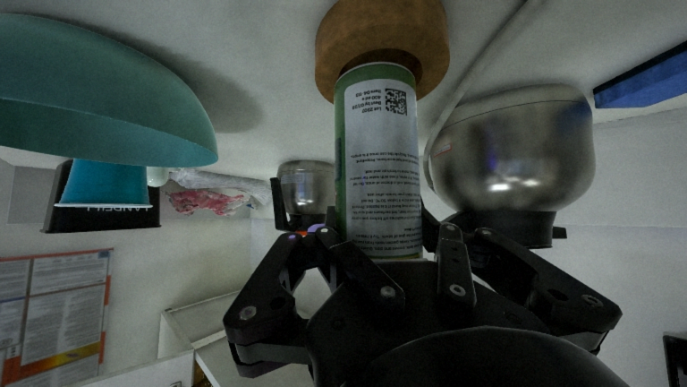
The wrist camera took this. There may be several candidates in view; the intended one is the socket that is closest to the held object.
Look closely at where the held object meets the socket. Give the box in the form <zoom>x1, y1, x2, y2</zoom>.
<zoom>190, 0, 560, 370</zoom>
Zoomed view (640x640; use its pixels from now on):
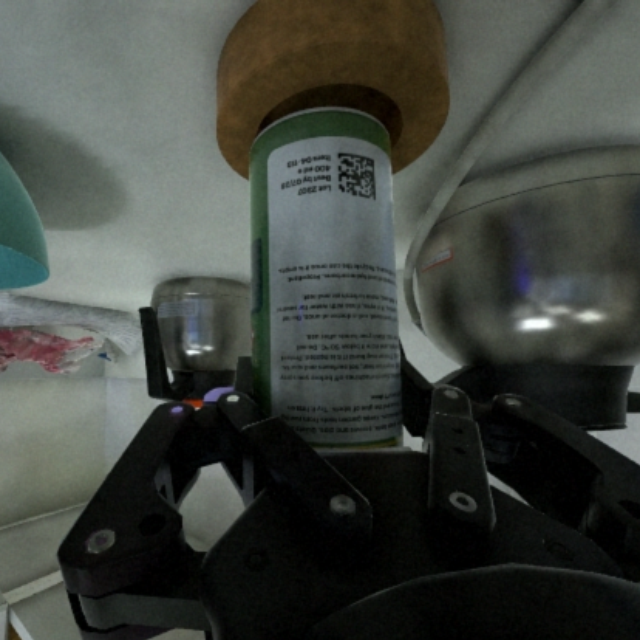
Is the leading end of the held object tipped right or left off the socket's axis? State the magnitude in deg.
0 degrees
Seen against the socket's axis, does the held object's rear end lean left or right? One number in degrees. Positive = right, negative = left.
0
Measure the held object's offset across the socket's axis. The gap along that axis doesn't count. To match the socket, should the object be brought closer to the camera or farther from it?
Closer
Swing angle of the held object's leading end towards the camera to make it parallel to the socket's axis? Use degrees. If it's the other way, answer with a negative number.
-1
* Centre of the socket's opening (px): [326, 142]
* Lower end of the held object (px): [317, 153]
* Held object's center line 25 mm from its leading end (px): [318, 205]
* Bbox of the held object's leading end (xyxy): [249, 103, 389, 187]
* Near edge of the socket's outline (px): [326, 84]
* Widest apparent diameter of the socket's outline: 149 px
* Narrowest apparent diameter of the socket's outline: 94 px
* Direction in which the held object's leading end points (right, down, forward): [-0.01, -1.00, 0.08]
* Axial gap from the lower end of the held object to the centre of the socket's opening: 3.1 mm
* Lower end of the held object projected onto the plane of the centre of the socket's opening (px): [317, 147]
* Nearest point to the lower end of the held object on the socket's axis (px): [326, 148]
